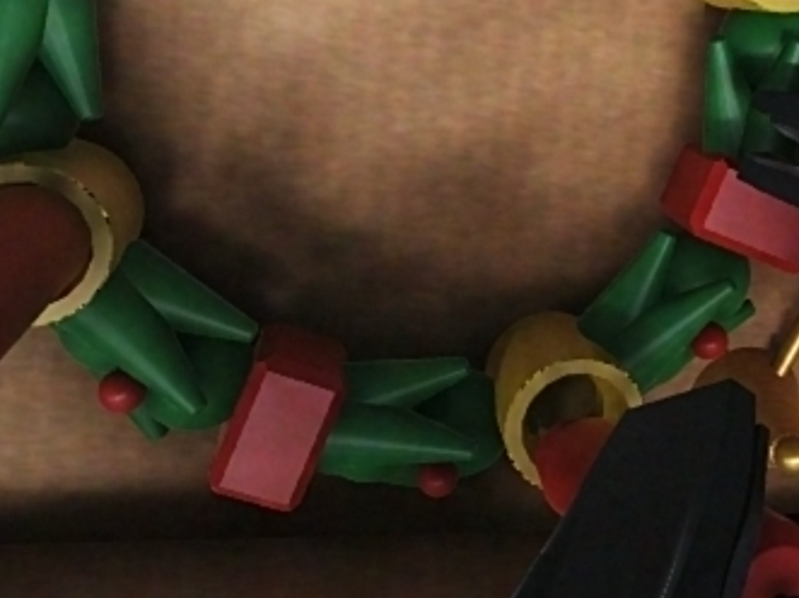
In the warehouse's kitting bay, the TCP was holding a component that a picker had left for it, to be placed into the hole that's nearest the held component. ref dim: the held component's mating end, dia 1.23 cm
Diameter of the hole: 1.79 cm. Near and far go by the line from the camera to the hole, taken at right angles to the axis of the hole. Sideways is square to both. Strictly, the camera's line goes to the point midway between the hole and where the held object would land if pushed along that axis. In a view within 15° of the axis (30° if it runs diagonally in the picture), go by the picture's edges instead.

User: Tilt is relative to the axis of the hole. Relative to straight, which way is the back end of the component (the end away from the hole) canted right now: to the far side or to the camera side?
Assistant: Camera side
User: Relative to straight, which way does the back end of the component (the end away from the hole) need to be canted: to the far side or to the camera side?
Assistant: Far side
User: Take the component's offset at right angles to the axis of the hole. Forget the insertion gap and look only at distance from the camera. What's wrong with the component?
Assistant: Too far from the camera.
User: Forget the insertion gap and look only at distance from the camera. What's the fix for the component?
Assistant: Move it toward the camera.
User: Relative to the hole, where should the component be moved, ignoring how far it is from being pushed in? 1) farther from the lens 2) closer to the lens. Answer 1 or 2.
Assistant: 2
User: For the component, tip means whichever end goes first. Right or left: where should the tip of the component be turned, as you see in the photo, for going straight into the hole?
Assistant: right
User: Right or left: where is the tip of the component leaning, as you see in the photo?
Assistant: left
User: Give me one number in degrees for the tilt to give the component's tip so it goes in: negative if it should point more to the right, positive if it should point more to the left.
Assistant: -11°
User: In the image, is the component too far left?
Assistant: Yes
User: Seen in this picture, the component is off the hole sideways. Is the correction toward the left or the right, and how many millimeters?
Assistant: Toward the right, 3.2 mm
